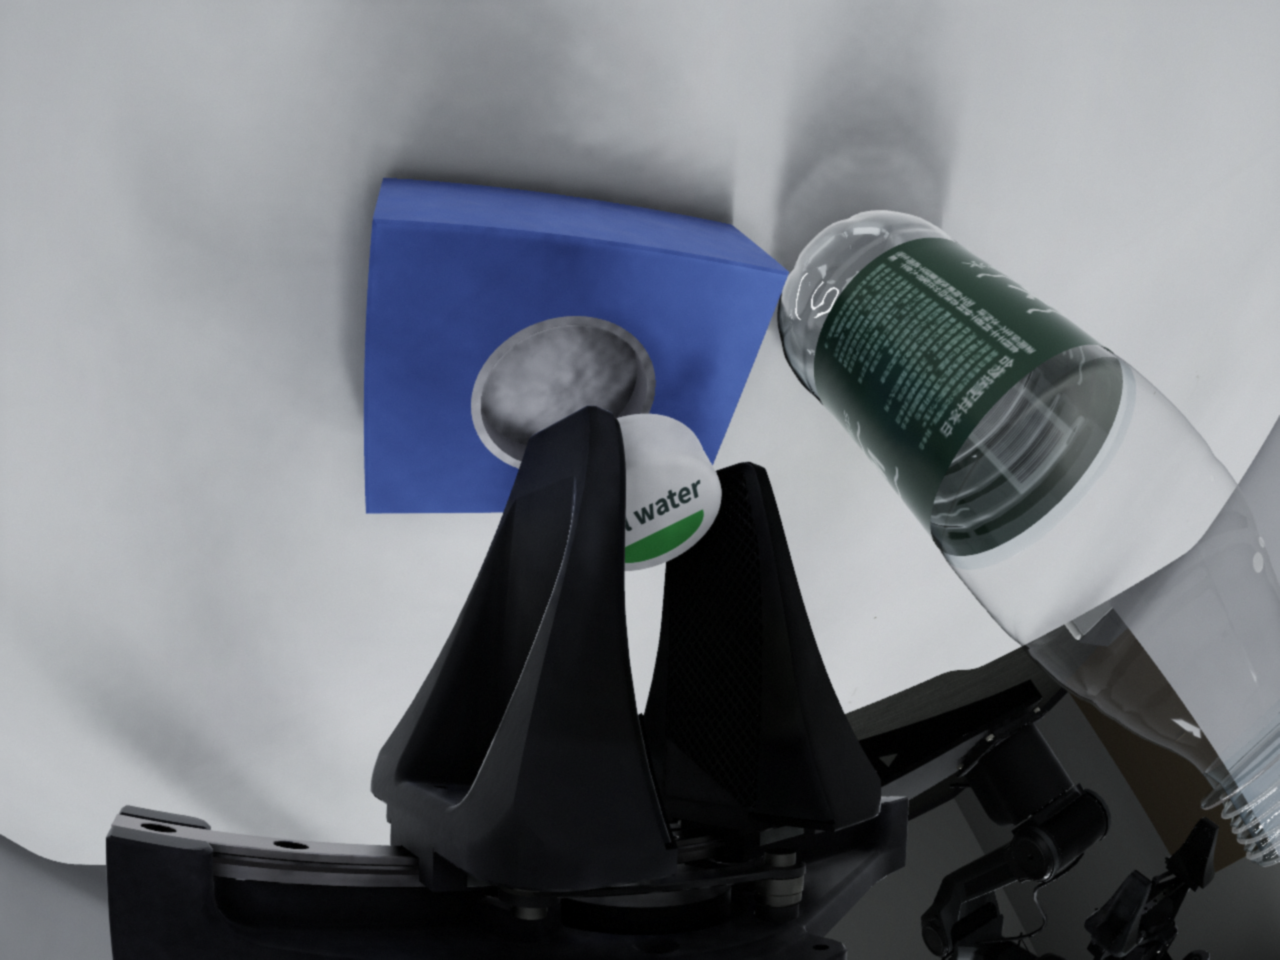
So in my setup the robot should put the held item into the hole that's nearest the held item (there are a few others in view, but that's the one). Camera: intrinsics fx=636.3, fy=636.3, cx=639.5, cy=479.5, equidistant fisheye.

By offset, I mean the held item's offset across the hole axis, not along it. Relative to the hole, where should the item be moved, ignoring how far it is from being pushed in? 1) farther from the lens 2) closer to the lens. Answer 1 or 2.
2
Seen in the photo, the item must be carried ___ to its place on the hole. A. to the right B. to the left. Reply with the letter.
B
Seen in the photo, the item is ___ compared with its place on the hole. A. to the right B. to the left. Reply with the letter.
A
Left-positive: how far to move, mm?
6 mm
